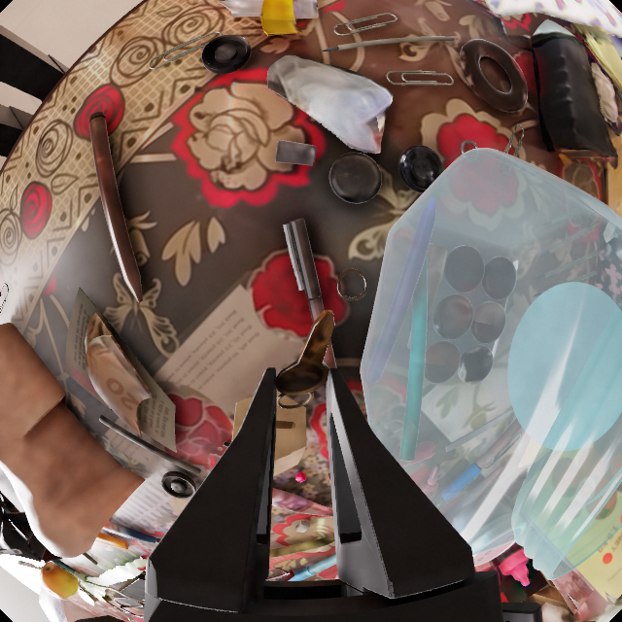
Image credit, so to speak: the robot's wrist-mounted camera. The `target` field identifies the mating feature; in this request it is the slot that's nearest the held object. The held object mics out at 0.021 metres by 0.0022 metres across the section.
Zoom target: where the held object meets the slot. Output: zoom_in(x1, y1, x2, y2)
zoom_in(210, 280, 380, 450)
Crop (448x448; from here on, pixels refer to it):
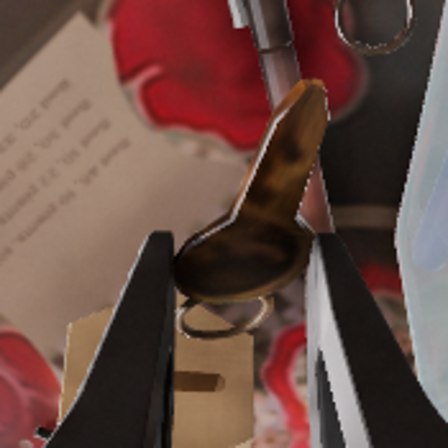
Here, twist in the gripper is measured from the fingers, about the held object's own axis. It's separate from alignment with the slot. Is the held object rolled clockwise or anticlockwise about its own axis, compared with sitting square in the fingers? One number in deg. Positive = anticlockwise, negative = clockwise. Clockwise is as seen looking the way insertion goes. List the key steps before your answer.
Across its leading end, its midline runs from (186, 339) to (241, 334)
Square in the fingers, that would run from (186, 334) to (242, 340)
So it's rolled about 13° anticlockwise
=> +13
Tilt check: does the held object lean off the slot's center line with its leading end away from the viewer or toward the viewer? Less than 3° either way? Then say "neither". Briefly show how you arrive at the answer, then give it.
Leading end at (214, 337)
50 mm back along its center line: (300, 117)
If it were straight, that would be at (254, 147)
The difference has a component of 39.8 px away from the viewer
At about 6.94 px/mm, that's 39.8 / 6.94 = 5.7 mm
Its rear end leans asin(5.7 / 50) = 7° that way, so its leading end points toward the viewer
=> Toward
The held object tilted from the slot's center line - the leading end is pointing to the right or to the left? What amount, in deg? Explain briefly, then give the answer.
Leading end at (214, 337)
50 mm back along its center line: (300, 117)
If it were straight, that would be at (254, 147)
The difference has a component of 44.0 px to the right
At about 9.02 px/mm, that's 44.0 / 9.02 = 4.9 mm
Its rear end leans asin(4.9 / 50) = 6° that way, so its leading end points to the left
=> Left, 6°
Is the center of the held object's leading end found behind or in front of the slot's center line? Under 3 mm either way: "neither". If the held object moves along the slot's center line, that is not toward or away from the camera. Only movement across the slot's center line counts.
Behind
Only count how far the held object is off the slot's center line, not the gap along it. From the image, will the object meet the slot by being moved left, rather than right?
Yes
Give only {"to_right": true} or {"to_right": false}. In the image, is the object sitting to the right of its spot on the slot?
{"to_right": true}
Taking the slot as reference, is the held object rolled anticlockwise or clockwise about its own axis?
Anticlockwise
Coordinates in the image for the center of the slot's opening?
(158, 379)
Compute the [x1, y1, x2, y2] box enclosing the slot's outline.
[91, 366, 225, 392]
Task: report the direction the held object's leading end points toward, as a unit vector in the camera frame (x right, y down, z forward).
[-0.24, 0.74, 0.63]
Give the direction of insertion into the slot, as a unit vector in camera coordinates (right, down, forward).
[-0.14, 0.68, 0.72]
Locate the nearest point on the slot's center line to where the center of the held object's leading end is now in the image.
(160, 355)
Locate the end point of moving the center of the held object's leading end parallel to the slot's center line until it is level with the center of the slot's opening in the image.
(208, 363)
